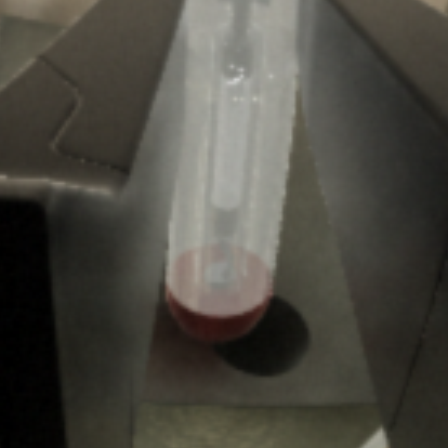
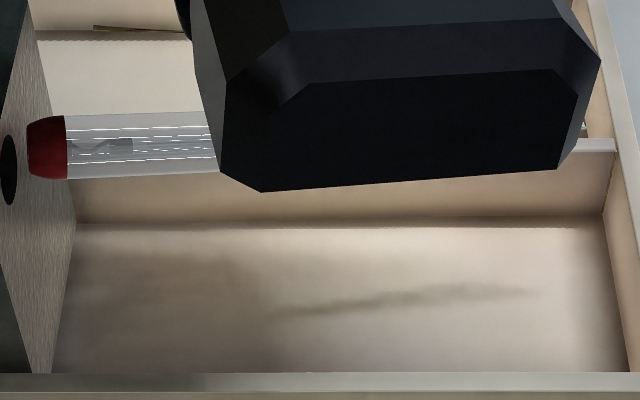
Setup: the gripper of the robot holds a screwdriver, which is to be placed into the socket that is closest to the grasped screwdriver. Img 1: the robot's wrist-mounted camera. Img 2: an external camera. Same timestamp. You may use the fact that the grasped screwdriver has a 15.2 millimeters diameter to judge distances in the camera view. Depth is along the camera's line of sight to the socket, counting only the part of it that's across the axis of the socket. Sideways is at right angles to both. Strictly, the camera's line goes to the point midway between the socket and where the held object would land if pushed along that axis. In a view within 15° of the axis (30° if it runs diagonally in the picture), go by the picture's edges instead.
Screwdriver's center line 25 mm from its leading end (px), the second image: [134, 144]
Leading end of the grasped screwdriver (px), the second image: [27, 149]
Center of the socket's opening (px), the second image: [8, 169]

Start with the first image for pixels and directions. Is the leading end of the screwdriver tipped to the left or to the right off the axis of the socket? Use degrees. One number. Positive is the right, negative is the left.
15
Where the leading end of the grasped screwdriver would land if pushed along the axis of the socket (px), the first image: [210, 325]

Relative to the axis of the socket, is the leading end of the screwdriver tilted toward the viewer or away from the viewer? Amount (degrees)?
2° toward
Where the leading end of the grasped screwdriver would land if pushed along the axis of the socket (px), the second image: [14, 149]
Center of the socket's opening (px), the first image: [259, 332]
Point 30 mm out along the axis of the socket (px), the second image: [139, 169]
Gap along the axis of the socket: 3 mm
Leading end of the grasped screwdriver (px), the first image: [216, 315]
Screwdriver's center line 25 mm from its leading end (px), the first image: [226, 199]
